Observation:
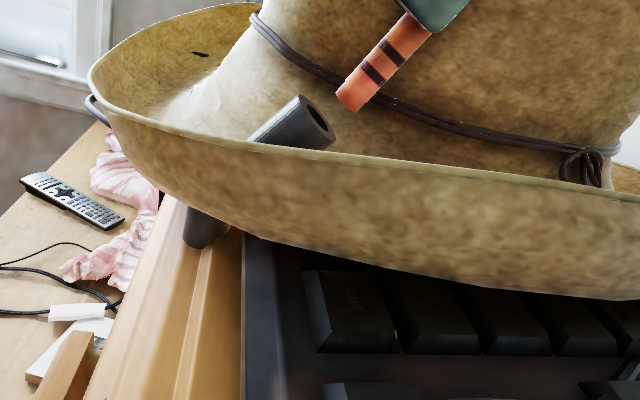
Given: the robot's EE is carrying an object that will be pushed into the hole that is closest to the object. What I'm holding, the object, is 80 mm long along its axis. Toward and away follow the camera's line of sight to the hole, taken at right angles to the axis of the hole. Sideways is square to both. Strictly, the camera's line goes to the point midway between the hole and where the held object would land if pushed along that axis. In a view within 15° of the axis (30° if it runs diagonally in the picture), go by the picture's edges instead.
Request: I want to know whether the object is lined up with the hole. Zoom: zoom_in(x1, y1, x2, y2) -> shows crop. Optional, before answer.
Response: zoom_in(290, 0, 470, 180)
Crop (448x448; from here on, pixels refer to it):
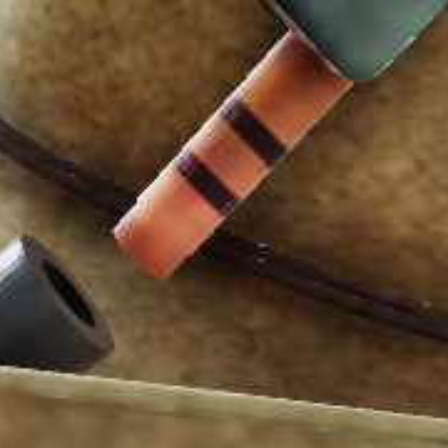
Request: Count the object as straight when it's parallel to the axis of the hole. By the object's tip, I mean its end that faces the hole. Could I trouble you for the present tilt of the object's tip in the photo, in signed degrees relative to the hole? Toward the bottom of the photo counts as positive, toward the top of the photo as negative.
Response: +8°
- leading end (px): (136, 257)
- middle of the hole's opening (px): (69, 293)
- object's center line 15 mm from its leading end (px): (237, 147)
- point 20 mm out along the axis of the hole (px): (216, 172)
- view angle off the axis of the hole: 78°
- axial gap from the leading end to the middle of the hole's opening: 8 mm
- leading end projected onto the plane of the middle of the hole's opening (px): (78, 304)
